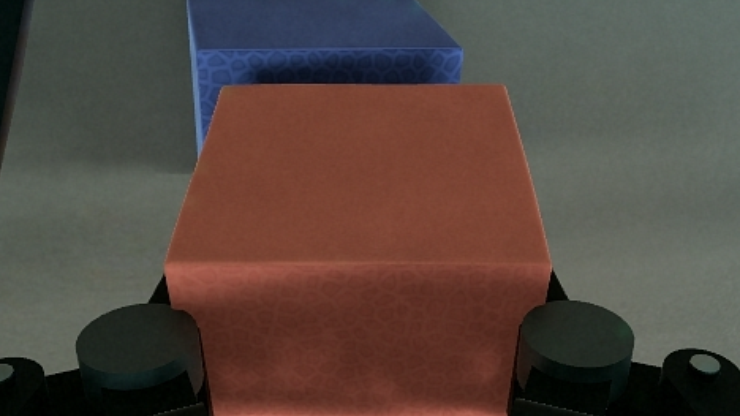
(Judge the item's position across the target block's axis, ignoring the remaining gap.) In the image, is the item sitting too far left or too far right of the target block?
Right
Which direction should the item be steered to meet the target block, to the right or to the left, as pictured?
It should be steered to the left.
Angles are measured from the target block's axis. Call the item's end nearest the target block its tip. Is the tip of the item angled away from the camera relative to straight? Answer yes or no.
no
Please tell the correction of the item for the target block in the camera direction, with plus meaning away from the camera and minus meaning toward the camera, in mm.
-4.4 mm
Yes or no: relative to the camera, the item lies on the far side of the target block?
Yes
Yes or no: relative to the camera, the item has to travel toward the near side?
Yes
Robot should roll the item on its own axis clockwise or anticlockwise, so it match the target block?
clockwise
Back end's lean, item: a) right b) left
b
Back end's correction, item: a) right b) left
a
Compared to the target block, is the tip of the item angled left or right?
Right.
